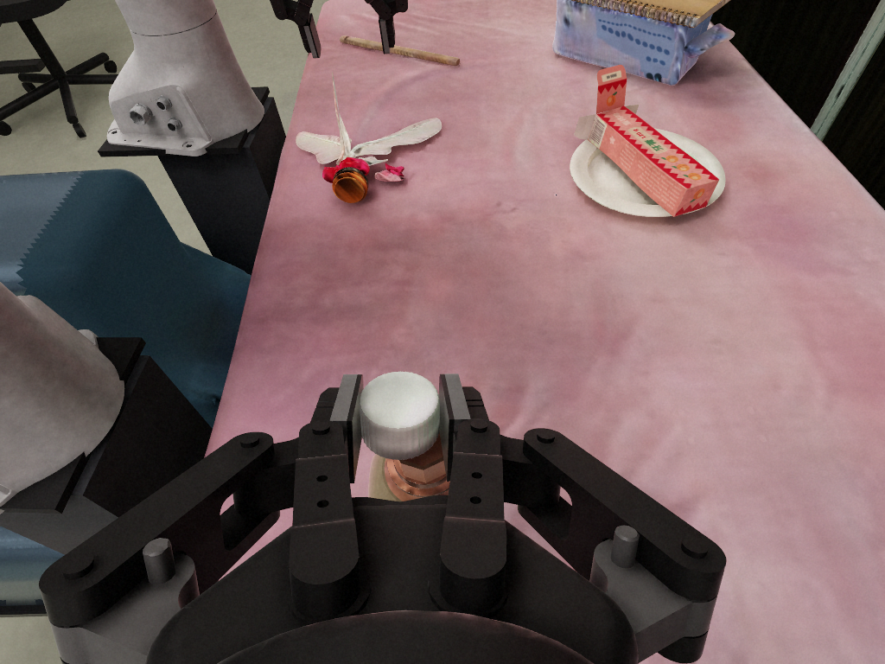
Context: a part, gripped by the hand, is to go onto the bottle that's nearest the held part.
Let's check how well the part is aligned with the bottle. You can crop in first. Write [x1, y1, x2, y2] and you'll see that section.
[330, 350, 500, 520]
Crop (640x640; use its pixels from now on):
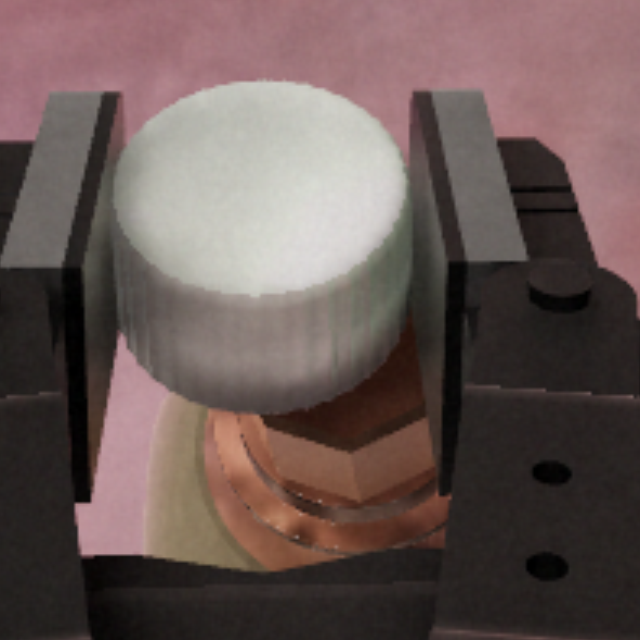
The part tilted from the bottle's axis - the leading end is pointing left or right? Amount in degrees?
left, 7 degrees
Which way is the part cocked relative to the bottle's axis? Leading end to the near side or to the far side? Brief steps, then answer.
Leading end at [264, 295]
10 mm back along its center line: [261, 225]
If it were straight, that would be at [251, 244]
The difference has a component of 18.2 px to the far side
At about 9.3 px/mm, that's 18.2 / 9.3 = 2.0 mm
Its top leans asin(2.0 / 10) = 12° that way, so its leading end points to the near side
Answer: near side
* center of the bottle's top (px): [345, 342]
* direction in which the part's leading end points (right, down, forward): [-0.03, 0.77, 0.63]
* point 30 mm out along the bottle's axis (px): [317, 190]
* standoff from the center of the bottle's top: 10.9 mm
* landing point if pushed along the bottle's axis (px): [277, 345]
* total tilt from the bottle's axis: 13 degrees
